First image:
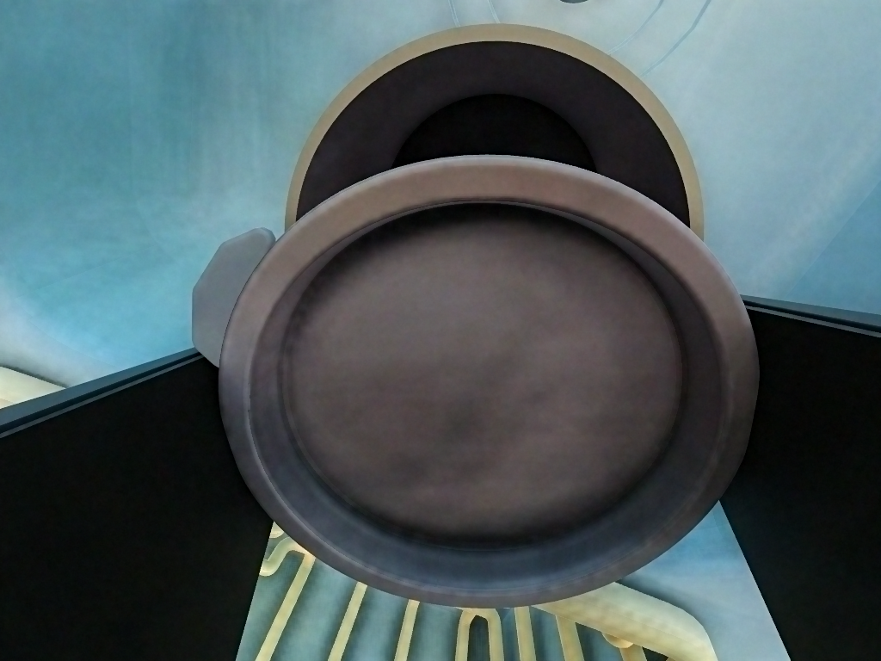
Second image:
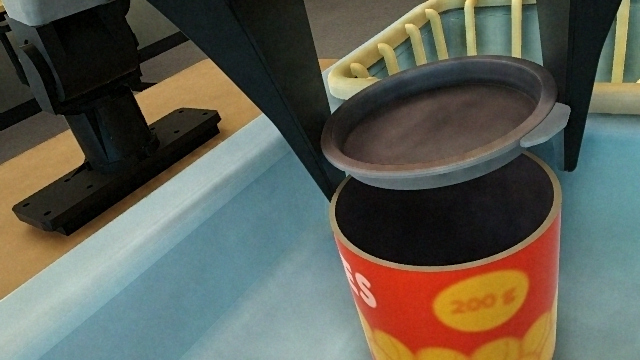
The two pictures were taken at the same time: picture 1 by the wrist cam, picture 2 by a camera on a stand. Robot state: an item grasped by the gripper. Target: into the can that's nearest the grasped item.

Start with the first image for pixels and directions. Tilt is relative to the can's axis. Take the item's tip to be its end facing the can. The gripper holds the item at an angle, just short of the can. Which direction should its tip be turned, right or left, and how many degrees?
Right, 5 degrees
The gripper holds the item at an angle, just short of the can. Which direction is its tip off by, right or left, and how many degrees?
Left, 5 degrees
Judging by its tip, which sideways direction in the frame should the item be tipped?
Right
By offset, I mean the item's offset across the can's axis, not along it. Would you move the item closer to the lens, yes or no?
Yes
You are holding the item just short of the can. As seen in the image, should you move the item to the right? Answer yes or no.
No
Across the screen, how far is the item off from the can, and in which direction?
1.9 mm to the right
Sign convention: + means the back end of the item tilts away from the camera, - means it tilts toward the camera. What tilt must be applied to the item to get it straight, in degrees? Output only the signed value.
+3
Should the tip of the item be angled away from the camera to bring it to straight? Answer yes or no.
no
